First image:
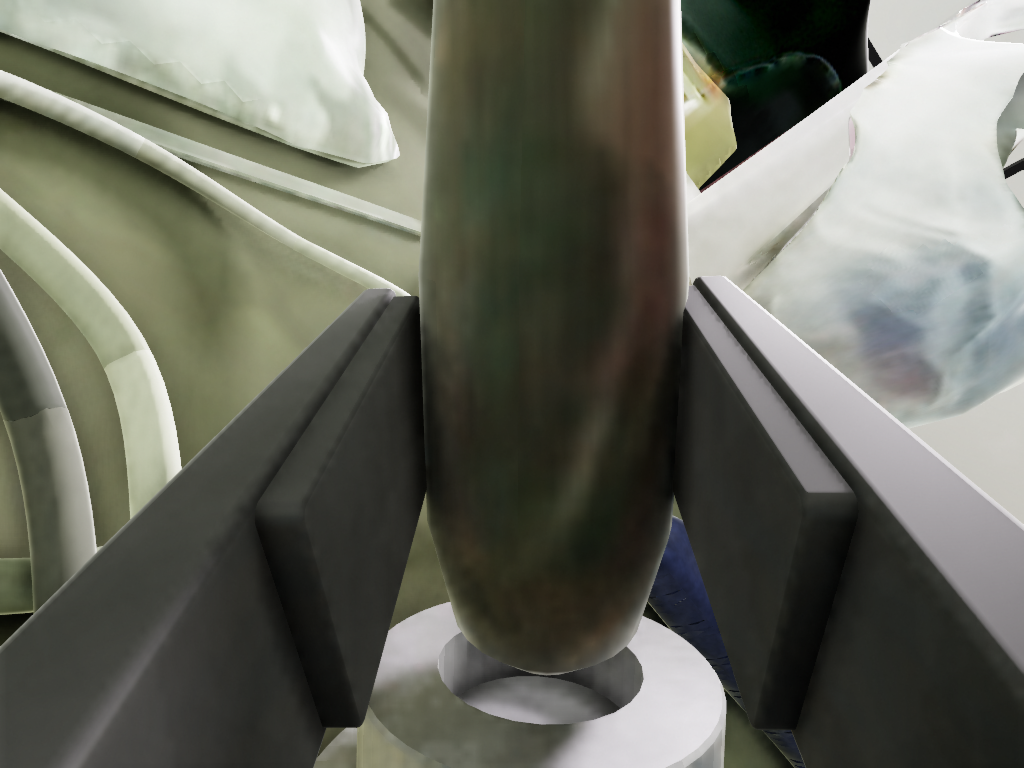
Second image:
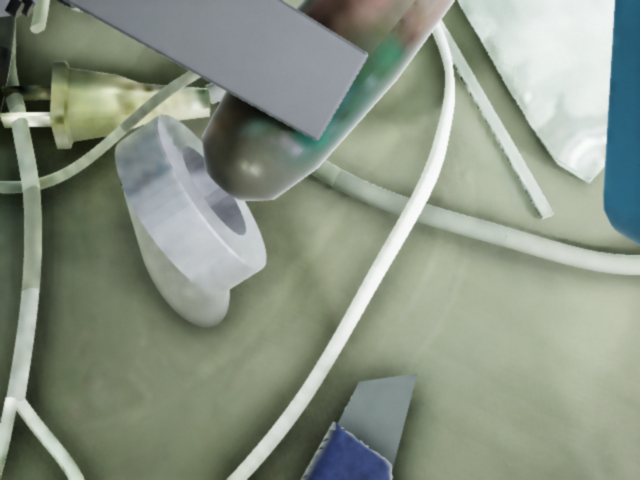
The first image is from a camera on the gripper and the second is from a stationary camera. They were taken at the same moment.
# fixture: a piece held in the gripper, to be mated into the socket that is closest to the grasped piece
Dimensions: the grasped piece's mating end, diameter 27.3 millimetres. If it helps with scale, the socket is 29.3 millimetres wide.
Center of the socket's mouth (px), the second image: [215, 190]
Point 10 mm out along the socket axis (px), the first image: [542, 593]
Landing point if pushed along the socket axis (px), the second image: [214, 191]
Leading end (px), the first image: [545, 643]
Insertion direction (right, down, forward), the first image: [-0.03, 1.00, 0.03]
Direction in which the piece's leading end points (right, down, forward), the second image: [-0.67, 0.71, 0.22]
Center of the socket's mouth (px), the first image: [539, 661]
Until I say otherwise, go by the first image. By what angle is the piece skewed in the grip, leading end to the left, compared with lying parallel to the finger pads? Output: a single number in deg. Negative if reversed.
2
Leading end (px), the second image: [222, 186]
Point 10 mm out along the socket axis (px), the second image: [244, 171]
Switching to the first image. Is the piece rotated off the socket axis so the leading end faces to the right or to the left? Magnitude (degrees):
Right, 1 degree
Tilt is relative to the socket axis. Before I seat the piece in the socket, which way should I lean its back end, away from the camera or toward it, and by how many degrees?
Away from the camera, by 15 degrees.
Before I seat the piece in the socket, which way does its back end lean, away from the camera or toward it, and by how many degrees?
Toward the camera, by 15 degrees.
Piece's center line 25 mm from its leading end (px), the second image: [281, 118]
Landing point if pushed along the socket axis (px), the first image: [544, 661]
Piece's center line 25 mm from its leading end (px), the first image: [548, 486]
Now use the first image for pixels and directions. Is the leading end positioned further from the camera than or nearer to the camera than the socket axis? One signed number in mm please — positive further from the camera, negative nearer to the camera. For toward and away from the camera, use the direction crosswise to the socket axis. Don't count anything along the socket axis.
-0.1
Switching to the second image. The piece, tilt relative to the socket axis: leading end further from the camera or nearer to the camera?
Further
